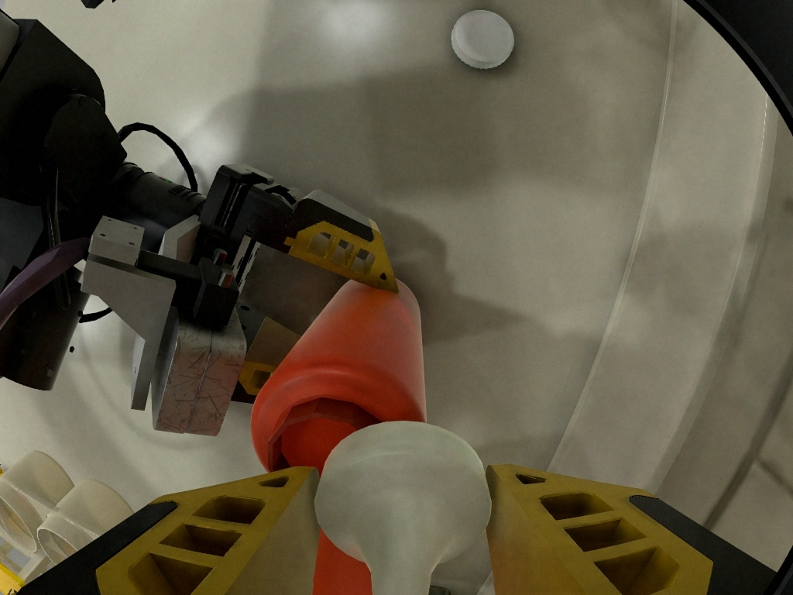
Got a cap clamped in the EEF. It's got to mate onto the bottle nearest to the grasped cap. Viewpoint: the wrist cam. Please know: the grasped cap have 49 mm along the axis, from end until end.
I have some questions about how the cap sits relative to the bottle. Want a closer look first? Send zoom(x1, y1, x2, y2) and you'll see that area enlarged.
zoom(110, 105, 600, 595)
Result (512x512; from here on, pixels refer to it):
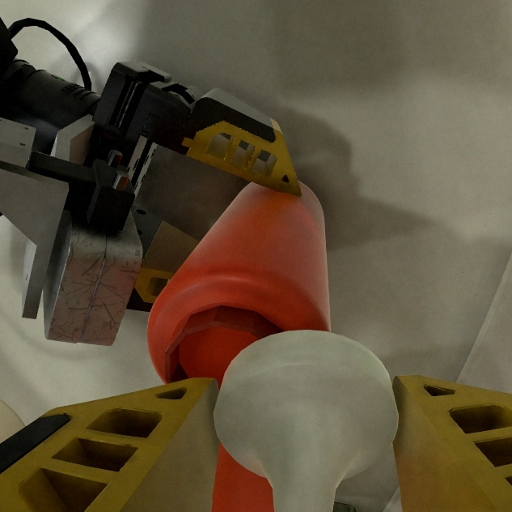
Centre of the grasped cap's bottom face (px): (306, 397)
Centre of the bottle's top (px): (227, 379)
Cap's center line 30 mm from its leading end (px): (303, 498)
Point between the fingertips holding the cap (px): (305, 397)
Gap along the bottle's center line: 7.4 mm
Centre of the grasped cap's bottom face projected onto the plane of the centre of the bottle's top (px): (307, 378)
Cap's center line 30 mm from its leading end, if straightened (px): (303, 495)

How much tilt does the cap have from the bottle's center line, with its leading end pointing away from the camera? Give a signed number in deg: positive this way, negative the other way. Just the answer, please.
-1

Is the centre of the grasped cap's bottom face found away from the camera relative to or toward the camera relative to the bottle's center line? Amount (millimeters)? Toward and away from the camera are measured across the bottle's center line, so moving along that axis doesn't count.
Toward, 4.6 mm

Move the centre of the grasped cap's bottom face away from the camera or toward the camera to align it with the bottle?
Away
